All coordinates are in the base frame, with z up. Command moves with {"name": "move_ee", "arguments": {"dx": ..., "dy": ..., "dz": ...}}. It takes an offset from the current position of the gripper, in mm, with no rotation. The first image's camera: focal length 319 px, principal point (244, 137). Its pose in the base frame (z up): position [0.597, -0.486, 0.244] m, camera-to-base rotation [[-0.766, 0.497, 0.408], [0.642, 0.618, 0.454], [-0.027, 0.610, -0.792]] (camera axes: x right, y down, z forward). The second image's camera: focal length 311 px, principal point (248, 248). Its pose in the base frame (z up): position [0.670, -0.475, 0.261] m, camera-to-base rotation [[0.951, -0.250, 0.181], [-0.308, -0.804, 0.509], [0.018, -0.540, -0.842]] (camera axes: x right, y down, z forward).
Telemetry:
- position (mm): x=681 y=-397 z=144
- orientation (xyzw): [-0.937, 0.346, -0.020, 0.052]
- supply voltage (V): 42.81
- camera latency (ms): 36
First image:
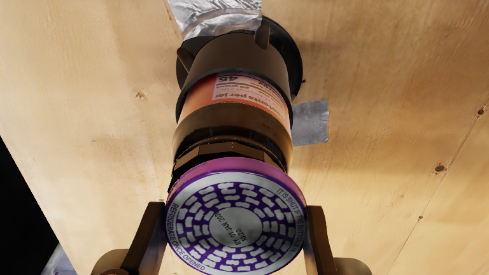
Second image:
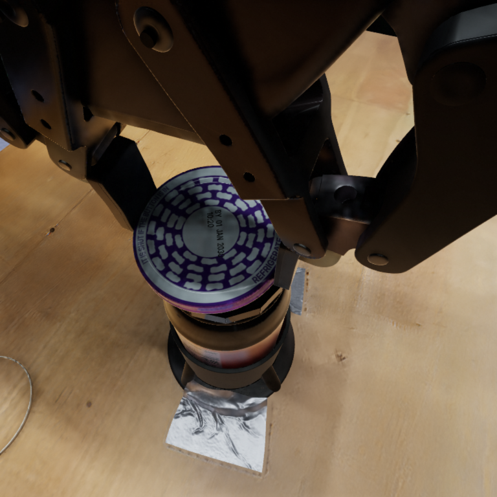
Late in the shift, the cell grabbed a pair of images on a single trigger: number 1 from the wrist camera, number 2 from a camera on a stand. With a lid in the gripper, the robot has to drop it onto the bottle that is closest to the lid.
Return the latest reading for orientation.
[-0.937, 0.346, -0.020, 0.052]
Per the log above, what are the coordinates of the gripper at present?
x=681 y=-397 z=144
